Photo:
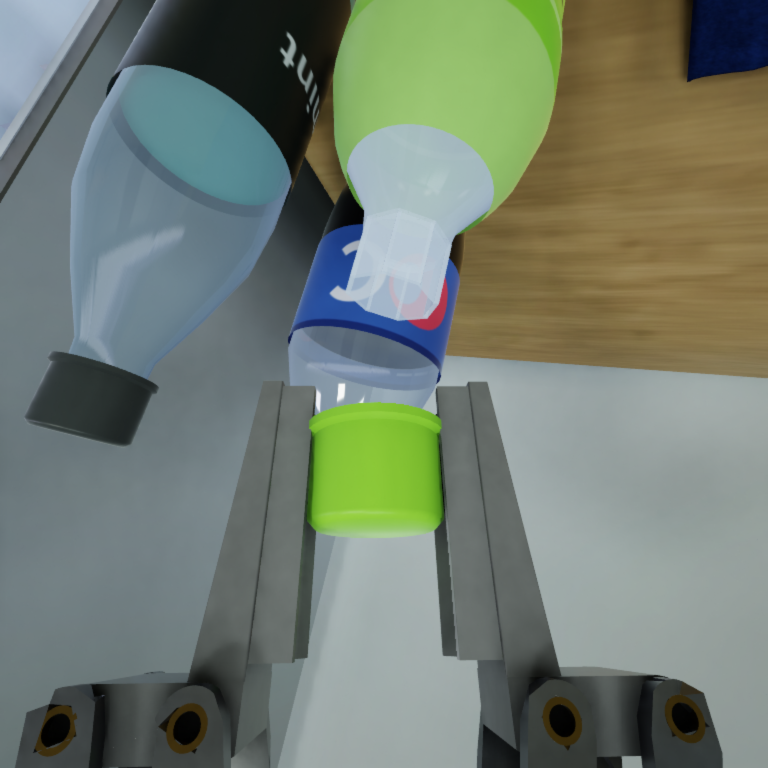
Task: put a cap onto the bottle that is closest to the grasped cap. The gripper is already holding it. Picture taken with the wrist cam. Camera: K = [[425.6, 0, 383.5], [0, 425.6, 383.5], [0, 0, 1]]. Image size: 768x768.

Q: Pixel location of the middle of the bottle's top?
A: (390, 298)
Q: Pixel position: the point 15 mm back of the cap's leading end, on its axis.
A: (375, 493)
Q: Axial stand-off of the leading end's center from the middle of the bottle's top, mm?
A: 38.2 mm
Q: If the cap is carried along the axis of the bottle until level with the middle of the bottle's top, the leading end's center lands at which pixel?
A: (408, 293)
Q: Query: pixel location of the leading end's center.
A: (375, 430)
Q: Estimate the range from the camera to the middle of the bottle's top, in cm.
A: 12.1 cm
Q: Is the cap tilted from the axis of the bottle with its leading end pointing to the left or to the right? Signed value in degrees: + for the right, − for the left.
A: -13
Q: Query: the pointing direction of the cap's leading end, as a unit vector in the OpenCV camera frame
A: [-0.01, -0.89, 0.46]
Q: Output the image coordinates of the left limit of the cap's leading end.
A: (306, 428)
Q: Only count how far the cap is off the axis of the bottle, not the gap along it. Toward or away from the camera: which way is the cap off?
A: Toward the camera
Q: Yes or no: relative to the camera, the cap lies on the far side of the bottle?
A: No
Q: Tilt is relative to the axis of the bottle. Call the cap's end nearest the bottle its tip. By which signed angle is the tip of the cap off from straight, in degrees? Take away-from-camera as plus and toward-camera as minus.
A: +11°
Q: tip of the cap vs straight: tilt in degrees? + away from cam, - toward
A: +11°
